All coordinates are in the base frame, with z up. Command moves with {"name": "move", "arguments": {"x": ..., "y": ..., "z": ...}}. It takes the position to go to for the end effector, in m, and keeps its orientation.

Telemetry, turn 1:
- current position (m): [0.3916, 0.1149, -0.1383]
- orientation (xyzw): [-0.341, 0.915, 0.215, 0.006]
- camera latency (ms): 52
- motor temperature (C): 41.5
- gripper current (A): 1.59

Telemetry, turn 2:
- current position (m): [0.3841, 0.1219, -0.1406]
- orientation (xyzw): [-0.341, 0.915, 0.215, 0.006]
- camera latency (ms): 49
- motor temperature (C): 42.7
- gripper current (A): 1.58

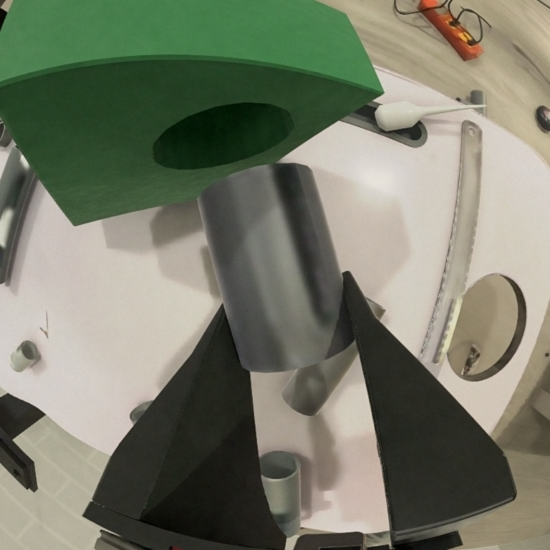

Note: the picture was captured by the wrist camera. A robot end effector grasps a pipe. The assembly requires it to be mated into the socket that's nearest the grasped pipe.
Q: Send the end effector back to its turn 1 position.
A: {"name": "move", "arguments": {"x": 0.3916, "y": 0.1149, "z": -0.1383}}
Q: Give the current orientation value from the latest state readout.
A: [-0.341, 0.915, 0.215, 0.006]
